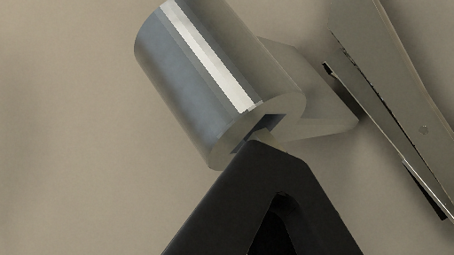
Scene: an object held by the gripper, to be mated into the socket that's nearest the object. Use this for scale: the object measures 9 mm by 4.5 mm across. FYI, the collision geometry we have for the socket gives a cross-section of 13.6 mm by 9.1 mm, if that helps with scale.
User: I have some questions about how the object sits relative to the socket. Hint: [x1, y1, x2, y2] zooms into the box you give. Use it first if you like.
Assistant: [140, 50, 310, 220]
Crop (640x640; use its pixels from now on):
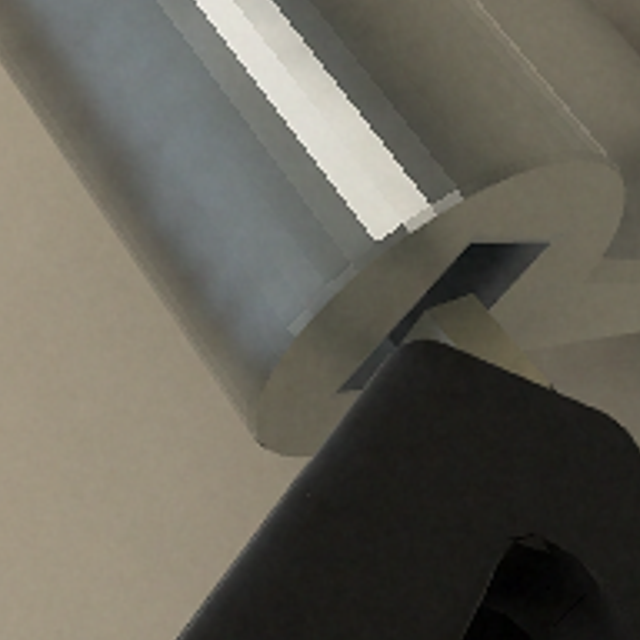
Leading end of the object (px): [412, 349]
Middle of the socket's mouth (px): [444, 316]
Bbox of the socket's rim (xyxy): [336, 241, 552, 392]
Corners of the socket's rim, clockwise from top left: [470, 242], [552, 241], [421, 382], [336, 392]
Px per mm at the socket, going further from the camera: 5.7
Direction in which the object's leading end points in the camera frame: [-0.60, -0.73, 0.33]
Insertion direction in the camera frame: [-0.54, -0.74, 0.40]
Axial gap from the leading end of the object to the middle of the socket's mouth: 1.8 mm
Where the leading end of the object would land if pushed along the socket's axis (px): [396, 327]
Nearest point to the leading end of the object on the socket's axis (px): [460, 338]
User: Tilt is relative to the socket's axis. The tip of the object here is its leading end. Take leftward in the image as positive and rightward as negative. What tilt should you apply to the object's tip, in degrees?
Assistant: -2.9°
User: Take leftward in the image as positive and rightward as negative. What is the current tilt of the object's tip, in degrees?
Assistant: 2.9°
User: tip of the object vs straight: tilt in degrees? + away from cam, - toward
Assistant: -4.3°
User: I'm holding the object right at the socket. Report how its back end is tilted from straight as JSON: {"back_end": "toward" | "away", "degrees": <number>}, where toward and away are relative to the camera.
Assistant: {"back_end": "away", "degrees": 4.3}
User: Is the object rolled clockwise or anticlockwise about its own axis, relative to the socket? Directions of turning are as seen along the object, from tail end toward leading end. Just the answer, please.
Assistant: Anticlockwise
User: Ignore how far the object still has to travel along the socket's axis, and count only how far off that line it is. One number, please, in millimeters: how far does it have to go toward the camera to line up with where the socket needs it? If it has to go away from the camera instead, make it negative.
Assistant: -3.4 mm
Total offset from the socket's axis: 4.4 mm
